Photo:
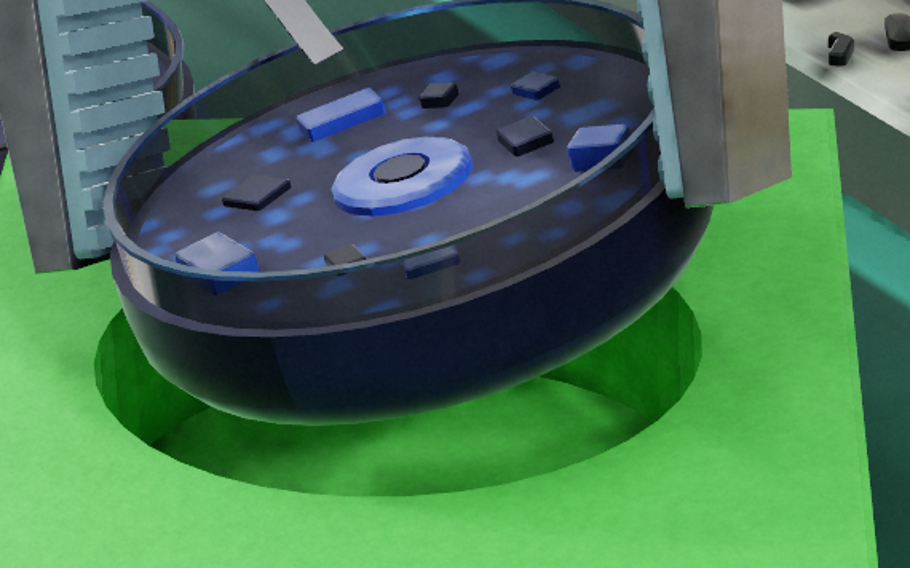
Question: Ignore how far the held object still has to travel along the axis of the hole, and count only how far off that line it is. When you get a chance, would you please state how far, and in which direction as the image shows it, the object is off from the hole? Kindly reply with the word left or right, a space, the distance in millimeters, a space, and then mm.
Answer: right 4.5 mm
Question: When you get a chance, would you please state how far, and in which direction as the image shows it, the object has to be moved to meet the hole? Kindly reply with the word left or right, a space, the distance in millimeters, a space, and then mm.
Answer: left 4.5 mm
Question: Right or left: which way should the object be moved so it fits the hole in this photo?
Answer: left
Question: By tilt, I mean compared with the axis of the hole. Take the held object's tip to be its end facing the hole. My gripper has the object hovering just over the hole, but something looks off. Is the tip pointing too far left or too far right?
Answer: Too far right.
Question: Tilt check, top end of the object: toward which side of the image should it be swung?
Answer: Right
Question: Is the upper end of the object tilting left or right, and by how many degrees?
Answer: Left, 13 degrees
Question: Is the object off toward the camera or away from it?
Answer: toward
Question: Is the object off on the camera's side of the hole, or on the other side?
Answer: the camera's side
